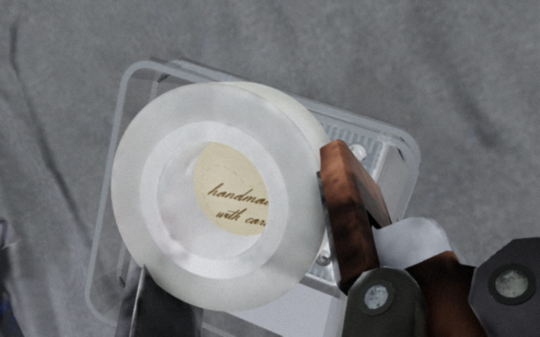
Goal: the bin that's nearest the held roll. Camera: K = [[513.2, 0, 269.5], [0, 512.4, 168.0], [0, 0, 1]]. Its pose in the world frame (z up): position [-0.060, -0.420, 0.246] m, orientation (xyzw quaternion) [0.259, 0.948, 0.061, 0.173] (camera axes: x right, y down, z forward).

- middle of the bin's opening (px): (228, 241)
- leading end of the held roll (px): (241, 185)
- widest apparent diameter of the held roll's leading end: 204 px
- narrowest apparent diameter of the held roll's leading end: 186 px
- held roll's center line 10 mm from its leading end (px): (226, 193)
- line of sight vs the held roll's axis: 24.4°
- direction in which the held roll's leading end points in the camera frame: [0.31, -0.17, 0.94]
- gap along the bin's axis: 27.8 mm
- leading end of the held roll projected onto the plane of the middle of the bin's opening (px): (272, 164)
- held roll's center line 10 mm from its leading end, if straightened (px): (226, 194)

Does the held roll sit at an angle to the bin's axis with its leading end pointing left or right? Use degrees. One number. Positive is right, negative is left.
0.8

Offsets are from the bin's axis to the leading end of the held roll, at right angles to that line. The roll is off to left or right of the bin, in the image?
Right

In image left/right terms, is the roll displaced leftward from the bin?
No

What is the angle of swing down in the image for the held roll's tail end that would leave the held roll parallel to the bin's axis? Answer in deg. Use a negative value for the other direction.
2.0

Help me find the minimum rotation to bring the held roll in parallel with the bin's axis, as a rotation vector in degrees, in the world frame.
[-2, 0, 0]

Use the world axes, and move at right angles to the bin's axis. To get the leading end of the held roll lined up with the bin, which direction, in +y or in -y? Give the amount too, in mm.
14.8 mm +y

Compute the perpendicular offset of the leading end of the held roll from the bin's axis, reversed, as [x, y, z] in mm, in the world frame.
[27.4, 14.8, 0.0]

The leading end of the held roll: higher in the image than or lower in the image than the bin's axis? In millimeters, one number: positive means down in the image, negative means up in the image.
-27.2

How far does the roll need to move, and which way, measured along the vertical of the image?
27.2 mm toward the bottom
